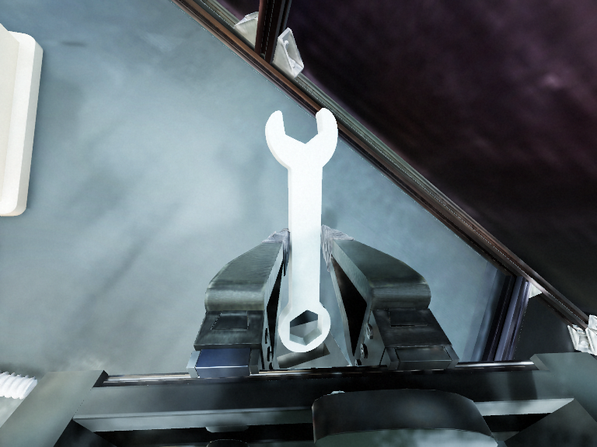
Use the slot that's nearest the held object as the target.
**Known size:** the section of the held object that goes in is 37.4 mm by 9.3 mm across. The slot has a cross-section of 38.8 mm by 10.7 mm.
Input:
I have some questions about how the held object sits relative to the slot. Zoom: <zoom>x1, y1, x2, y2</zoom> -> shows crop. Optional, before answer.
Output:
<zoom>130, 150, 380, 400</zoom>
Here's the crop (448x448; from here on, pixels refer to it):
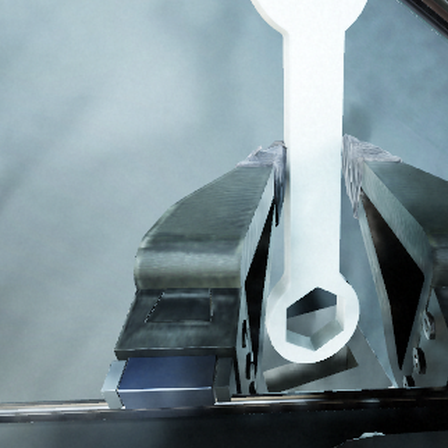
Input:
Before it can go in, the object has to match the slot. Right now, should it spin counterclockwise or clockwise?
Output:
counterclockwise
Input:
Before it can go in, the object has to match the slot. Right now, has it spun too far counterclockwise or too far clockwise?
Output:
clockwise
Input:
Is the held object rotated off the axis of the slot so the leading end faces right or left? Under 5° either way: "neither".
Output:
neither
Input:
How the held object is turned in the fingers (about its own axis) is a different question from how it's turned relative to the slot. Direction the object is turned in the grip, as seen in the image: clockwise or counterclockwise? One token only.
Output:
counterclockwise
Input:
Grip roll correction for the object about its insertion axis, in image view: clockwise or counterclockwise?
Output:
clockwise
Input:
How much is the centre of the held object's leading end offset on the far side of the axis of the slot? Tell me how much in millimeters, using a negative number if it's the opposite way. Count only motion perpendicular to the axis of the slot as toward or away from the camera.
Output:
-0.2
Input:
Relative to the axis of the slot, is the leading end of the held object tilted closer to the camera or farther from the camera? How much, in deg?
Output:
closer, 11°
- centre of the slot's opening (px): [311, 369]
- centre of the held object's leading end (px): [312, 354]
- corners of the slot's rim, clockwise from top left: [262, 371], [347, 345], [359, 366], [269, 396]
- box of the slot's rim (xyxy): [262, 345, 359, 396]
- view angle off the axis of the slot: 38°
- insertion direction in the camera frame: [0.00, 0.94, 0.35]
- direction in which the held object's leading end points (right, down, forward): [0.00, 0.99, 0.17]
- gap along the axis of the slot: 8.4 mm
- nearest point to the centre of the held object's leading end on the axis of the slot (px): [311, 354]
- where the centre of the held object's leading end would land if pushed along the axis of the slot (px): [311, 369]
